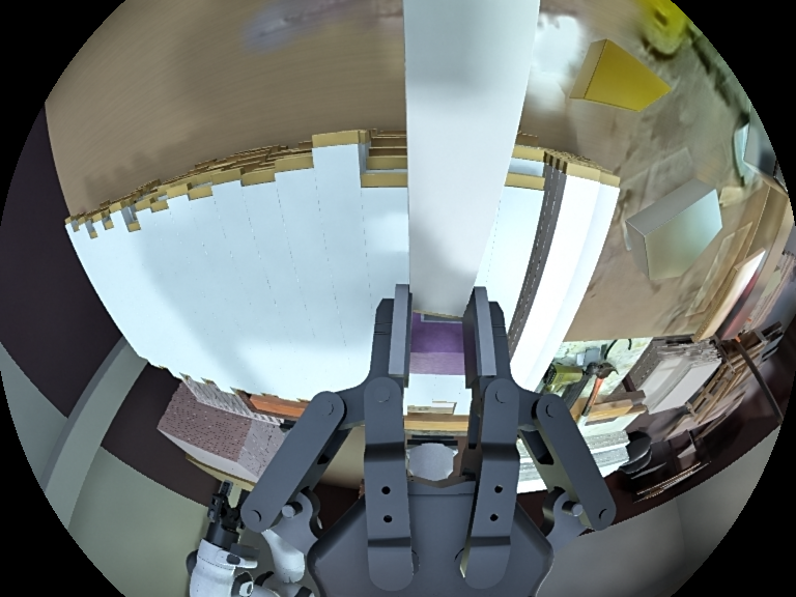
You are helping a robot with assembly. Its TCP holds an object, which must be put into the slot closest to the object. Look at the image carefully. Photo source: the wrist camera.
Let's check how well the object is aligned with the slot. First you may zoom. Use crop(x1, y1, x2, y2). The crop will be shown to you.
crop(310, 220, 570, 480)
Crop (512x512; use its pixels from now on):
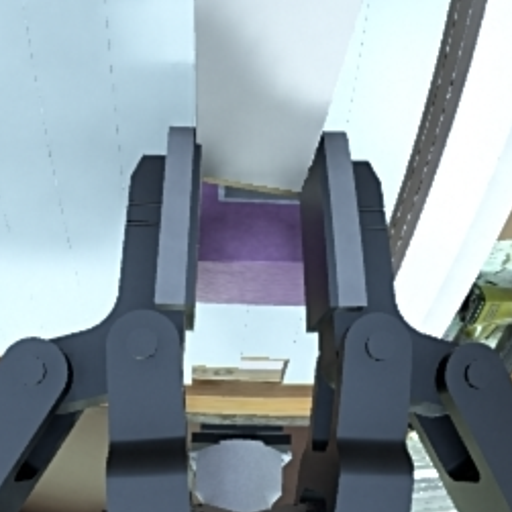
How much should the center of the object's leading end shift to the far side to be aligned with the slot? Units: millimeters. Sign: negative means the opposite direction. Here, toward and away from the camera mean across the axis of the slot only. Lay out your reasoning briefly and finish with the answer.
Leading end at (249, 180), slot at (273, 178)
Gap along the axis ≈ 21.9 mm
Pushed straight in, it lands at (242, 220)
Its miss has a component of 46.8 px to the near side
Scale that way ≈ 3.36 px/mm
Offset = 46.8 / 3.36 = 13.9 mm
Answer: 13.9
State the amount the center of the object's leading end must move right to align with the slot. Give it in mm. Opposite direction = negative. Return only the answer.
5.8
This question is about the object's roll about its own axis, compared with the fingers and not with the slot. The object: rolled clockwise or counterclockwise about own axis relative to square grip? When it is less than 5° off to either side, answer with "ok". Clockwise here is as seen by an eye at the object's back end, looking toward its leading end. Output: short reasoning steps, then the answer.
Across its leading end, its midline runs from (199, 172) to (298, 188)
Square in the fingers, that would run from (198, 179) to (298, 181)
So it's rolled about 9° clockwise
Answer: clockwise
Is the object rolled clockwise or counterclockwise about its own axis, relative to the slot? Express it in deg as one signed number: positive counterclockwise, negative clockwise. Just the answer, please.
-8
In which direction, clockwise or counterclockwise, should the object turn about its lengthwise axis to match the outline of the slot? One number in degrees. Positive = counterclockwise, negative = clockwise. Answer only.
8
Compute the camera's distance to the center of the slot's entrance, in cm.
14.9 cm
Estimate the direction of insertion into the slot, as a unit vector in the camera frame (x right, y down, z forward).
[0.05, 0.52, 0.86]
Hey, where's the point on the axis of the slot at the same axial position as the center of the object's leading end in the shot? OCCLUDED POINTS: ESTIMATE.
(283, 134)
